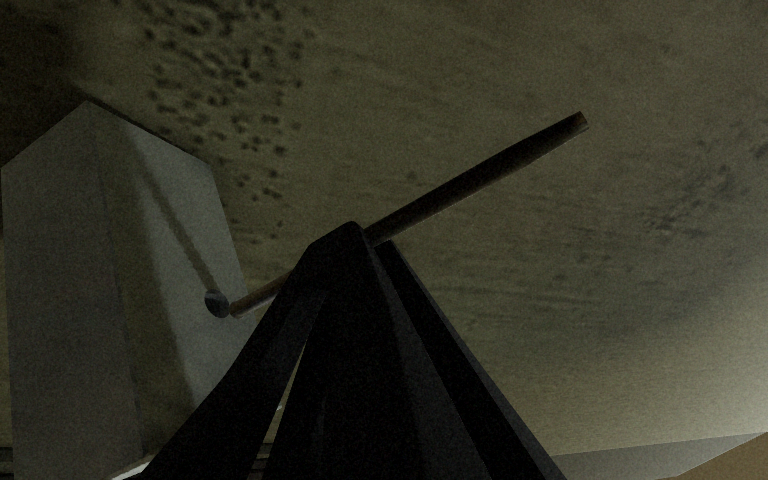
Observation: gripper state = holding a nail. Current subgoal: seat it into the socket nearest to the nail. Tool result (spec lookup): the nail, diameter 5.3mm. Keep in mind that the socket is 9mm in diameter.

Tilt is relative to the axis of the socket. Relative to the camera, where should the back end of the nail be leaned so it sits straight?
Away from the camera
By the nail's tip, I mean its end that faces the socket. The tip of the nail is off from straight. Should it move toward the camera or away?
toward
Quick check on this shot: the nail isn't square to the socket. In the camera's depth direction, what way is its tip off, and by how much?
Away from the camera, 14.4°
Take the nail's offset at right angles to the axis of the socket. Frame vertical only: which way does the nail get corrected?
Toward the top
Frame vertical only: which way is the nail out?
Toward the bottom
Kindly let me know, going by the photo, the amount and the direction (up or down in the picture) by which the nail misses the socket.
Down, 4.4 mm
